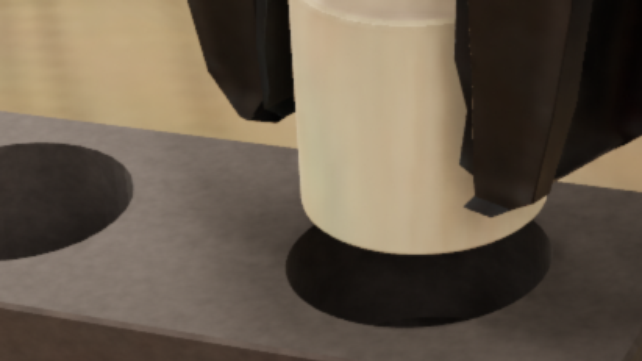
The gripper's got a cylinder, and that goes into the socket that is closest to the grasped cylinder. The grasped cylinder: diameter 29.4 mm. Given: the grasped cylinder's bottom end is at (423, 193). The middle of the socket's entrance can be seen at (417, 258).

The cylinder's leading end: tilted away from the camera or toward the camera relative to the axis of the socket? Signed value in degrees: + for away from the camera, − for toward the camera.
1.1

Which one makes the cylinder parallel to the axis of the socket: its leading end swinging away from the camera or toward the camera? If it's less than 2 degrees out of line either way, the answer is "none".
none

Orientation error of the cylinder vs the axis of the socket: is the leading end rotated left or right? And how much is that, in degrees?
Left, 1.4 degrees

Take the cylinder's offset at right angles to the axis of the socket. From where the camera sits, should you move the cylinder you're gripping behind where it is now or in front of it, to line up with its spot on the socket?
In front
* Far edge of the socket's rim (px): (413, 194)
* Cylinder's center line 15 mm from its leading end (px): (420, 82)
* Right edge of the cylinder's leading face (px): (547, 187)
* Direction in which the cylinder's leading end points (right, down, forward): [0.10, 0.84, 0.53]
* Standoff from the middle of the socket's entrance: 8.2 mm
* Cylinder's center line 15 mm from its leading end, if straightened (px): (416, 81)
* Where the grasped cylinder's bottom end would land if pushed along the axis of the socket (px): (427, 252)
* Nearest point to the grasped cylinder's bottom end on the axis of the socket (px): (413, 199)
